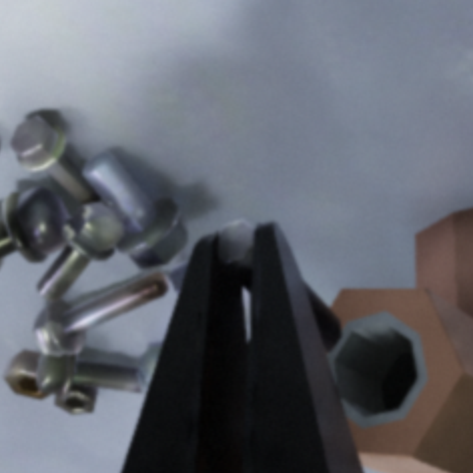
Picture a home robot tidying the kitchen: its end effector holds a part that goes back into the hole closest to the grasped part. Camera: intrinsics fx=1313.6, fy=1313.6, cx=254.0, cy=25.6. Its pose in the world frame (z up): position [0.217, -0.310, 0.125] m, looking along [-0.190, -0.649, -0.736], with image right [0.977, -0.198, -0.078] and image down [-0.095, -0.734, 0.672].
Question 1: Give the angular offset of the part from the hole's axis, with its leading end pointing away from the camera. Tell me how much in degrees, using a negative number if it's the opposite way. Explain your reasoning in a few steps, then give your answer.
Leading end at (322, 334)
10 mm back along its center line: (279, 289)
If it were straight, that would be at (275, 310)
The difference has a component of 6.8 px away from the camera
At about 8.66 px/mm, that's 6.8 / 8.66 = 0.8 mm
Its back end leans asin(0.8 / 10) = 5° that way, so its leading end points toward the camera
Answer: -5
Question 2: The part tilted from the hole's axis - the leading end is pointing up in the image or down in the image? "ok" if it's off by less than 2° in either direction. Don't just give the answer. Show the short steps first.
Leading end at (322, 334)
10 mm back along its center line: (279, 289)
If it were straight, that would be at (275, 310)
The difference has a component of 20.5 px up in the image
At about 10.39 px/mm, that's 20.5 / 10.39 = 2.0 mm
Its back end leans asin(2.0 / 10) = 12° that way, so its leading end points down in the image
Answer: down
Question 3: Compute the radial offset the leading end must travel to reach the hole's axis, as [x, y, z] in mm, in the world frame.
[3.4, 0.0, 3.1]
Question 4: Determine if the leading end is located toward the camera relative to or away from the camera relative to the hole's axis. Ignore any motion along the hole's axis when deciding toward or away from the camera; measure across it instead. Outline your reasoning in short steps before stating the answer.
Leading end at (322, 334), hole at (374, 368)
Gap along the axis ≈ 4.9 mm
Pushed straight in, it lands at (343, 345)
Its miss has a component of 38.2 px away from the camera
Scale that way ≈ 8.5 px/mm
Offset = 38.2 / 8.5 = 4.5 mm
Answer: away
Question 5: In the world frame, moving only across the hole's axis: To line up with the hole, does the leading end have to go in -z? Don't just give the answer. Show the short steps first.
Move down in the image ≈ 0.7 mm, along [-0.48, -0.44, 0.76]
Move away from the camera ≈ -4.5 mm, along [-0.82, -0.07, -0.56]
z: 0.7 × 0.76 + -4.5 × -0.56 = 3.1 mm
Answer: no
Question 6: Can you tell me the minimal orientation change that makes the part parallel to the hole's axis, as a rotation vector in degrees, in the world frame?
[12, 3, 3]
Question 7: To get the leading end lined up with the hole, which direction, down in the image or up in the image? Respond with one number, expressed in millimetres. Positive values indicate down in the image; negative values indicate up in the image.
+0.7
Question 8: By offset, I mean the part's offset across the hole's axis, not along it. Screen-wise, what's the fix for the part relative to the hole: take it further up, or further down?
Take it further down on the screen.
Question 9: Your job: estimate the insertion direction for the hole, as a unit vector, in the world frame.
[0.30, -0.90, -0.32]
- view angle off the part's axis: 37°
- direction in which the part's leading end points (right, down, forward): [0.45, 0.60, 0.66]
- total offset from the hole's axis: 4.6 mm
